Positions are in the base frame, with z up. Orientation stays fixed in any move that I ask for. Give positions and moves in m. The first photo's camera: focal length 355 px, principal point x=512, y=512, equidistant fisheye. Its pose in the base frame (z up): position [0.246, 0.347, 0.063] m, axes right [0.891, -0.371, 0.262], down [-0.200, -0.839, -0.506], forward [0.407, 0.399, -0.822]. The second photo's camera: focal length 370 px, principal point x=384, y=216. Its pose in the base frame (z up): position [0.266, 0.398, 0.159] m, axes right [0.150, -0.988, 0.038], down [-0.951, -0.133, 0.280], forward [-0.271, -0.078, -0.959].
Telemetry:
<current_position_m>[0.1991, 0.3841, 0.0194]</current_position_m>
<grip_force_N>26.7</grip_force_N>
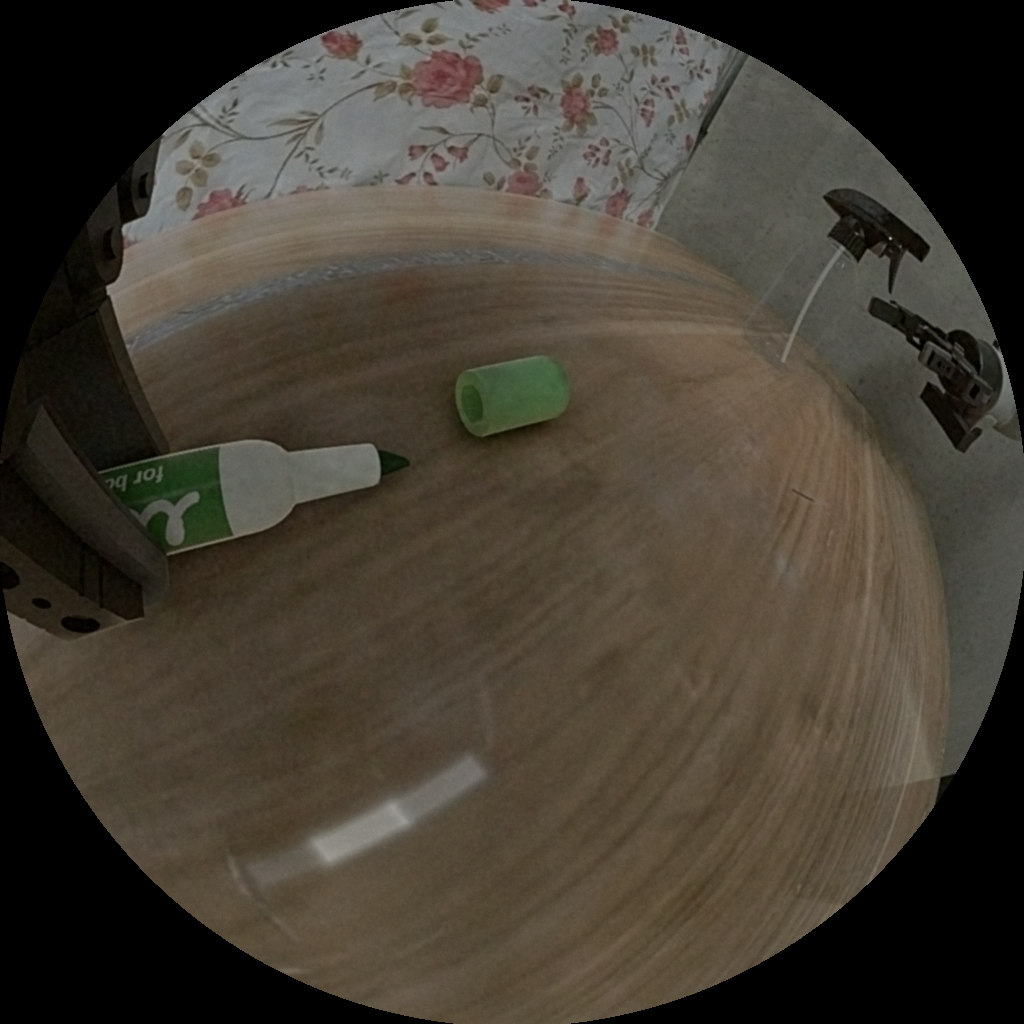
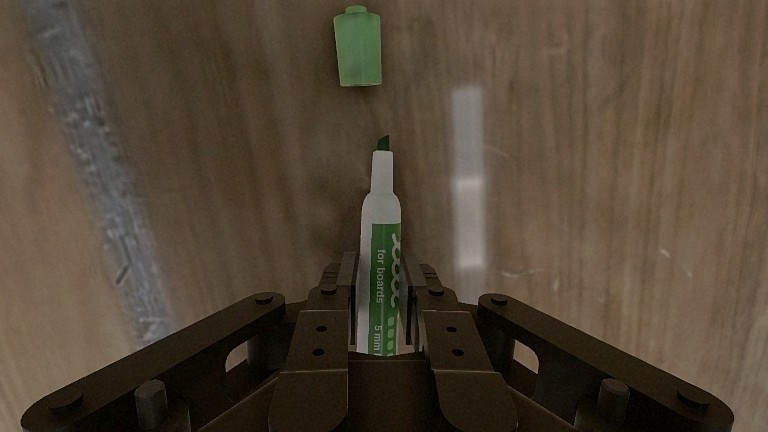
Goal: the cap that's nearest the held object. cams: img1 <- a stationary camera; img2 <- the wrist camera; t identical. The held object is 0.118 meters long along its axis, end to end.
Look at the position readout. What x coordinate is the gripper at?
0.1991

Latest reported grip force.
26.7 N

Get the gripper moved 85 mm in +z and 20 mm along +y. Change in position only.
[0.0000, 0.0200, 0.0850]
